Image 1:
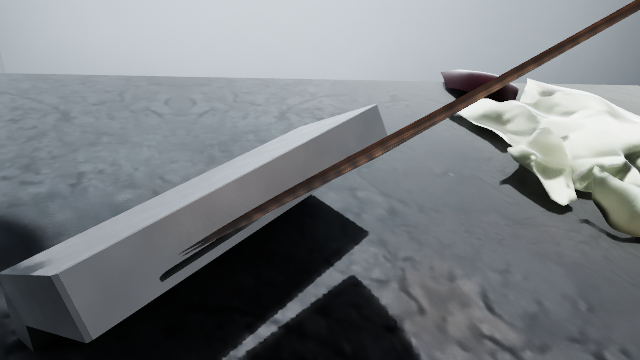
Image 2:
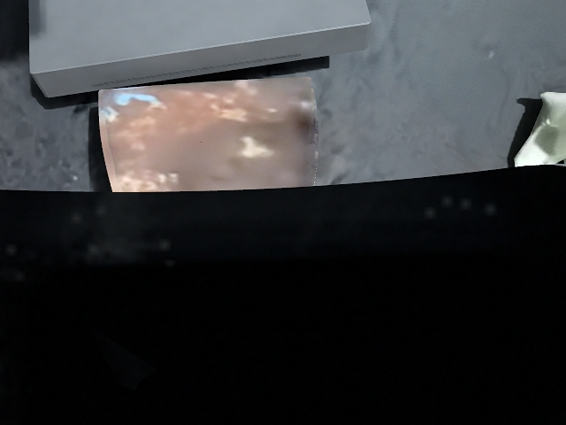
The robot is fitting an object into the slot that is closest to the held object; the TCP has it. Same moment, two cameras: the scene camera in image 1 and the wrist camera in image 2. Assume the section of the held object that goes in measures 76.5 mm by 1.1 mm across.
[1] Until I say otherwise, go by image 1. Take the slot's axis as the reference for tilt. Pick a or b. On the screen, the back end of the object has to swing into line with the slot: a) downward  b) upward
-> a

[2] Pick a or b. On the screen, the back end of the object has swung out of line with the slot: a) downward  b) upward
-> b

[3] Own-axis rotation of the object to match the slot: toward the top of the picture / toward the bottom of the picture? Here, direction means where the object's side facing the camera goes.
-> down

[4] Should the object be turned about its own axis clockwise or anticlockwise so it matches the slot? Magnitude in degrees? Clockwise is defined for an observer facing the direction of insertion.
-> anticlockwise, 5°

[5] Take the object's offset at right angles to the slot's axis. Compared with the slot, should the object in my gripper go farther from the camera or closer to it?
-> It should go closer to the camera.

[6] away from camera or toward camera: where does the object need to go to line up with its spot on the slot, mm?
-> toward camera, 2.5 mm

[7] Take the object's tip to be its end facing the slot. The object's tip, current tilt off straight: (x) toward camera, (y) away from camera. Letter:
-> y

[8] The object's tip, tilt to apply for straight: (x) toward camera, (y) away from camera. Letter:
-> x
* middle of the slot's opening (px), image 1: (275, 205)
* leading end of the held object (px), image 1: (297, 196)
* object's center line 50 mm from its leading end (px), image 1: (437, 117)
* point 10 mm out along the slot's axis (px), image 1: (300, 201)
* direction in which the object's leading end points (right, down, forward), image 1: [-0.58, 0.33, 0.74]
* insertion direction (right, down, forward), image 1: [-0.72, 0.13, 0.68]
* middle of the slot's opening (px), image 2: (197, 70)
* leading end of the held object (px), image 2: (206, 82)
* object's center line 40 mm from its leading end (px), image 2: (211, 164)
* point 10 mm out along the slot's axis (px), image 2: (200, 92)
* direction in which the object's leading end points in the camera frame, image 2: [-0.11, -0.79, 0.60]
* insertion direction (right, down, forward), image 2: [-0.16, -0.91, 0.39]
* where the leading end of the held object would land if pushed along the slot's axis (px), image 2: (204, 68)
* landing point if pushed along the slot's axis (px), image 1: (281, 199)
